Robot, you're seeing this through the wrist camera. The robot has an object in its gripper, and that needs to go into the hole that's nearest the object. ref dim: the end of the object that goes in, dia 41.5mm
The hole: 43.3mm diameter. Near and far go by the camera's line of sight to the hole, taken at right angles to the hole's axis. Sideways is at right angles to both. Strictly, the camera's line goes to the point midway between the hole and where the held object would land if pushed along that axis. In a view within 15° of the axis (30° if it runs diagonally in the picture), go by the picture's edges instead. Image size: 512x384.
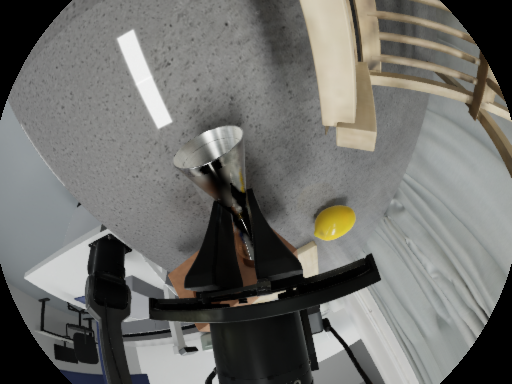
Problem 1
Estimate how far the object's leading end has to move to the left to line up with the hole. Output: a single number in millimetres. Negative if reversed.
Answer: 5

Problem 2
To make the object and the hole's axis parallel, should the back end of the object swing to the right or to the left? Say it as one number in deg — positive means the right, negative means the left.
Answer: 0

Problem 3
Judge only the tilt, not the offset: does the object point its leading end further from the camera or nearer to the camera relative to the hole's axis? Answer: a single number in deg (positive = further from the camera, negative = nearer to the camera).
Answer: -5

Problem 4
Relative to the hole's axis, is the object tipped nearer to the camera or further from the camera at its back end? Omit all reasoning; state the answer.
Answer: Further

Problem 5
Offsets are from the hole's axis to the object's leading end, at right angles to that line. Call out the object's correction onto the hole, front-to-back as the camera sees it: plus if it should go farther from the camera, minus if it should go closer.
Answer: +7 mm

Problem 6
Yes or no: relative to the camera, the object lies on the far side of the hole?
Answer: No

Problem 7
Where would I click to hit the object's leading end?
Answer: (255, 241)

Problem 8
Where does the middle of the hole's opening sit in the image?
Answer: (255, 250)

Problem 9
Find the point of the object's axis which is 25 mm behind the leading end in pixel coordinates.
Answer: (248, 228)

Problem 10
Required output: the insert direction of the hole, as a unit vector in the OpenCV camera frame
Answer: [0.22, 0.65, 0.73]

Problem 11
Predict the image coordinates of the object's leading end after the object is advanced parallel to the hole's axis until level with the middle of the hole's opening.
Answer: (262, 253)
